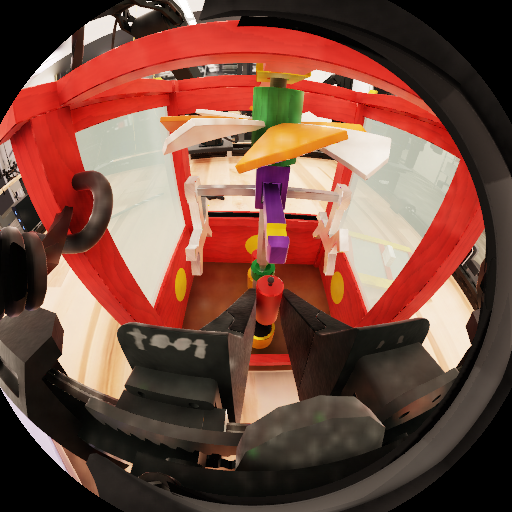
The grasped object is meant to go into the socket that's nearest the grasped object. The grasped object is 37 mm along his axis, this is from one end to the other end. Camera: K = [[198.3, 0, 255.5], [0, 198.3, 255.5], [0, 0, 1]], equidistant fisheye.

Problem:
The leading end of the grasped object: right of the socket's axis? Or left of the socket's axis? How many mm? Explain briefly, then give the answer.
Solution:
Bottom at (265, 315), socket at (260, 326)
Gap along the axis ≈ 12.9 mm
Pushed straight in, it lands at (264, 324)
Its miss has a component of 3.6 px right
Scale that way ≈ 1.47 px/mm
Offset = 3.6 / 1.47 = 2.4 mm
So: 2.4 mm right
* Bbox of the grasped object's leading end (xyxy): [254, 306, 276, 325]
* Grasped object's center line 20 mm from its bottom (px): (268, 298)
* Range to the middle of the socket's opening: 13.7 cm
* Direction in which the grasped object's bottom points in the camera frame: [-0.03, 0.73, 0.68]
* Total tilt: 2 degrees
